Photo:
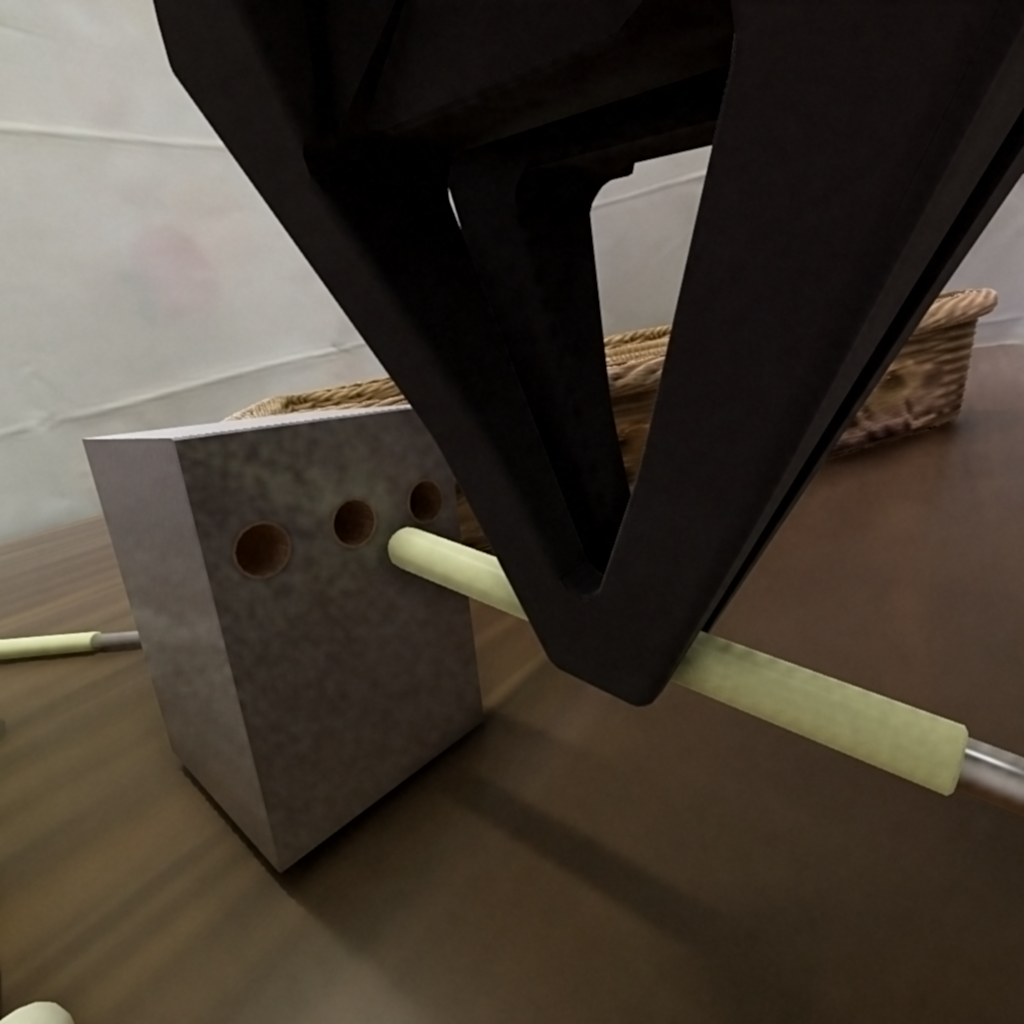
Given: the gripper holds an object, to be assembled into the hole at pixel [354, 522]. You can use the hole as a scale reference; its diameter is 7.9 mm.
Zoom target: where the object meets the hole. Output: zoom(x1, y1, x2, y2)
zoom(280, 420, 510, 650)
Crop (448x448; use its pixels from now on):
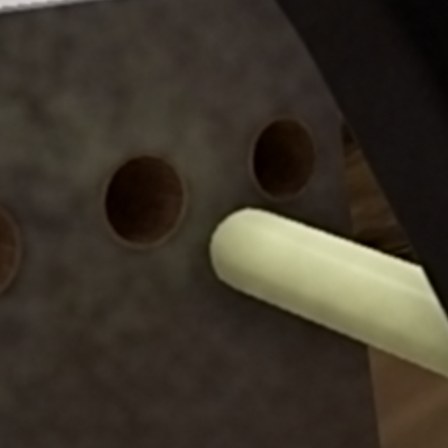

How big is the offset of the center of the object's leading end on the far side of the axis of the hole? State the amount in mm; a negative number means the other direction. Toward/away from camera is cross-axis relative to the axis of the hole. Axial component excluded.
8.1

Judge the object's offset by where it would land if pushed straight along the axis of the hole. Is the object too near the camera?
No

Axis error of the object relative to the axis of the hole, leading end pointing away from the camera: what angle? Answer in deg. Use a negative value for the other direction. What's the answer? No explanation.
-2

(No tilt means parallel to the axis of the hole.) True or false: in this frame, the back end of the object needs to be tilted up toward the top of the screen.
True

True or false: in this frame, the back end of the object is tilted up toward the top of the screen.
False

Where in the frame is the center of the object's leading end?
(231, 242)

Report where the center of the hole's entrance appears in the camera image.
(145, 200)

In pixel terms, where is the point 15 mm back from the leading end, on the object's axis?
(342, 285)

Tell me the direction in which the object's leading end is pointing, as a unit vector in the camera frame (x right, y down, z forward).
[-0.75, -0.20, 0.63]

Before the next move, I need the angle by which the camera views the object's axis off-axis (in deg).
41

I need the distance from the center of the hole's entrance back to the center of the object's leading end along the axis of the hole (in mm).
2.9

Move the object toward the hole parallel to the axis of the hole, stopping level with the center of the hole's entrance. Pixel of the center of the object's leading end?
(213, 238)

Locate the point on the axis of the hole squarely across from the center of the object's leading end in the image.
(163, 203)
